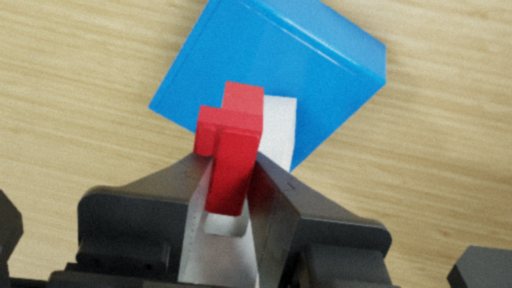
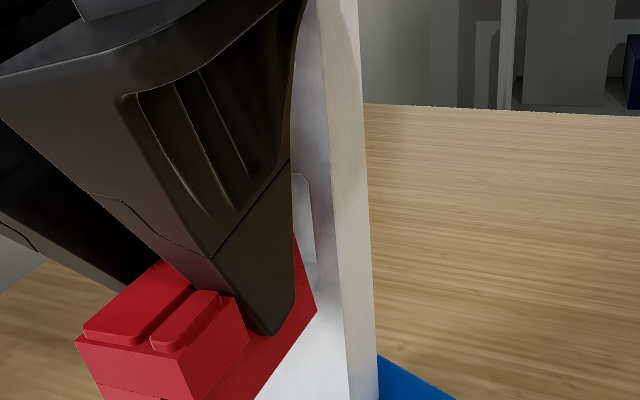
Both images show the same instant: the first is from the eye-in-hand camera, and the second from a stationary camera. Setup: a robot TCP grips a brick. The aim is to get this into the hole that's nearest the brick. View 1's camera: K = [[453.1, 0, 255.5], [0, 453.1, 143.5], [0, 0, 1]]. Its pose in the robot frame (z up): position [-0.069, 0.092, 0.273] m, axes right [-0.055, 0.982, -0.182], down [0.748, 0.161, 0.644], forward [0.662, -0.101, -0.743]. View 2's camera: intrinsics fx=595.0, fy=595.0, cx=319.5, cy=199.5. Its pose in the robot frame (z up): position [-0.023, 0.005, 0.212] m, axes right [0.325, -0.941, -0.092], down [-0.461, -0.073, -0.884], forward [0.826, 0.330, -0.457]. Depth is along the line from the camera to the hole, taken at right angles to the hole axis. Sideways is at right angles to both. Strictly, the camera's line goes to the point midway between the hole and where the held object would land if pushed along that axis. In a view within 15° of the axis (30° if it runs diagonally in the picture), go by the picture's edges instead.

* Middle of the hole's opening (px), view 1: [232, 206]
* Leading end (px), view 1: [225, 190]
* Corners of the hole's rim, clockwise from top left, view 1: [221, 178], [259, 182], [244, 238], [201, 232]
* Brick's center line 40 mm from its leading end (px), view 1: [239, 121]
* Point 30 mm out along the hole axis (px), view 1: [228, 158]
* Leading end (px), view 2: [273, 255]
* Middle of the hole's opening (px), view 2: [277, 233]
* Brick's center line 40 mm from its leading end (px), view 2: [163, 375]
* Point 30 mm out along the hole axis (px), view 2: [231, 307]
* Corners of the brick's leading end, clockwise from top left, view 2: [226, 197], [283, 197], [318, 311], [263, 305]
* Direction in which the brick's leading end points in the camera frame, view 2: [0.44, -0.48, 0.76]
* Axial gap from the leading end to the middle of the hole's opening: 10.5 mm
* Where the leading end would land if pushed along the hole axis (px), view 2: [286, 232]
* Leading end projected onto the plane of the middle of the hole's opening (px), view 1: [226, 206]
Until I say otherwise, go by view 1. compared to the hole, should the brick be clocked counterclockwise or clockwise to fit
clockwise
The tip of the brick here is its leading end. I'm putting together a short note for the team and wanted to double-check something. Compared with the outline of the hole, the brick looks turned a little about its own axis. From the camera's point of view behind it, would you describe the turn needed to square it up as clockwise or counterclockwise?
Clockwise
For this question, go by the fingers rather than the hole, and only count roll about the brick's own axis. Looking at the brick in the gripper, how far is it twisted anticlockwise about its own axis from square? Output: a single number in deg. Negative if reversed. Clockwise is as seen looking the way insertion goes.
-2
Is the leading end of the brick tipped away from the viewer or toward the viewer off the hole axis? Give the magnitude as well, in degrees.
Away, 1 degree
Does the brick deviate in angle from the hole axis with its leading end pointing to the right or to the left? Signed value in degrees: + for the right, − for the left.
-12
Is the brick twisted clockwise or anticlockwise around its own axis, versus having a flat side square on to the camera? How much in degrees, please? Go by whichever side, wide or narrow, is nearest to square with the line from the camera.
Anticlockwise, 4 degrees
